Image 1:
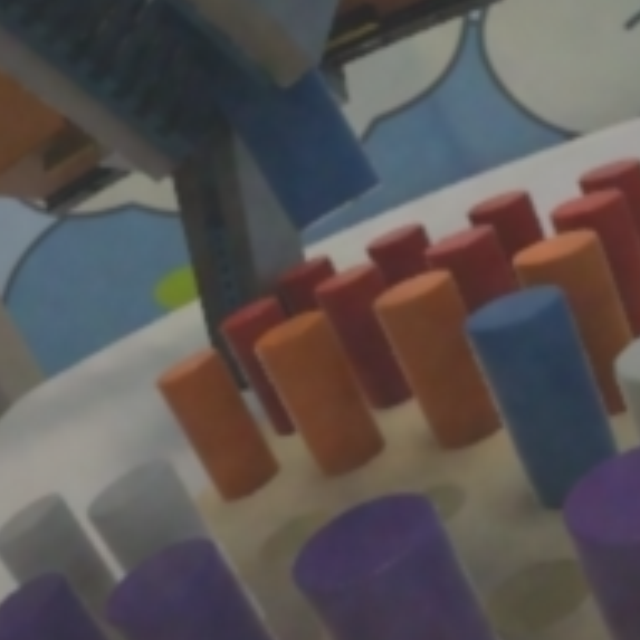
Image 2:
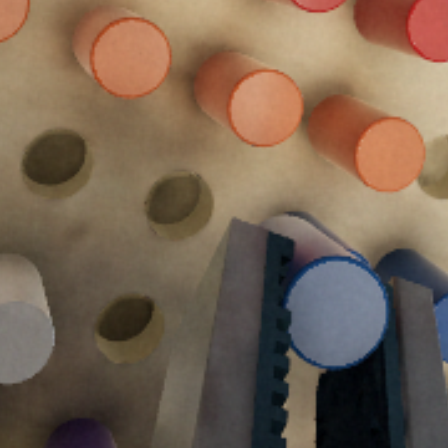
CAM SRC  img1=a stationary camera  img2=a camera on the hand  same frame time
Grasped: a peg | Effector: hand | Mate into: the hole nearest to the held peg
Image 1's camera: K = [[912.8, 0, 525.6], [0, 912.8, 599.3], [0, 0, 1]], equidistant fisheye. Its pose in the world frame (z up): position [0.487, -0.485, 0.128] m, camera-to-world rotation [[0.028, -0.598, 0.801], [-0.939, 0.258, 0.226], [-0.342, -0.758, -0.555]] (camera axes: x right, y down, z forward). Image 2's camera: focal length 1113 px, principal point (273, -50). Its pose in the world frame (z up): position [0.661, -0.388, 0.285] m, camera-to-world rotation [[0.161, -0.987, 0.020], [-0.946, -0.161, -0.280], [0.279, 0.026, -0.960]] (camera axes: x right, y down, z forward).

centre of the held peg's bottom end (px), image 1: (340, 208)
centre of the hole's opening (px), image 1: (425, 509)
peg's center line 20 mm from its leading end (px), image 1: (271, 92)
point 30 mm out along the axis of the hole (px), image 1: (345, 345)
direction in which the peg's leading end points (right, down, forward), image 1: [0.46, 0.77, 0.43]
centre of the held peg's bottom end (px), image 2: (282, 259)
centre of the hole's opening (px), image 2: (179, 206)
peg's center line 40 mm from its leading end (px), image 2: (335, 312)
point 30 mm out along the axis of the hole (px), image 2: (213, 247)
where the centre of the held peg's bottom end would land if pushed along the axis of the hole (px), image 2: (215, 190)
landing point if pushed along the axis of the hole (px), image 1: (466, 485)
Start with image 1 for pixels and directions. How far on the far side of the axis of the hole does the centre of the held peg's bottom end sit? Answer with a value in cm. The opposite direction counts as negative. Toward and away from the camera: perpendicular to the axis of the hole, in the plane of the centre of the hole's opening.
0.17
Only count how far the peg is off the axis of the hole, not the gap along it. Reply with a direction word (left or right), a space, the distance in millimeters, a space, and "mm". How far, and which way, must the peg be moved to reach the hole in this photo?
left 7.7 mm
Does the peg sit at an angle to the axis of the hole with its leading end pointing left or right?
right
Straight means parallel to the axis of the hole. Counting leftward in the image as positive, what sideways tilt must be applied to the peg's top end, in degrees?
-6°
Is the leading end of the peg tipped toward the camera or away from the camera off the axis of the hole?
toward
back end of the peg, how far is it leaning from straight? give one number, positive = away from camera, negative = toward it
+8°
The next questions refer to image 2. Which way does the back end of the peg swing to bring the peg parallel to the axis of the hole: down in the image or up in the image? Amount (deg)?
down, 7°
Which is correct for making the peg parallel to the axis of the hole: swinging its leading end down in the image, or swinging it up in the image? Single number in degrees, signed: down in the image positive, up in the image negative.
-7
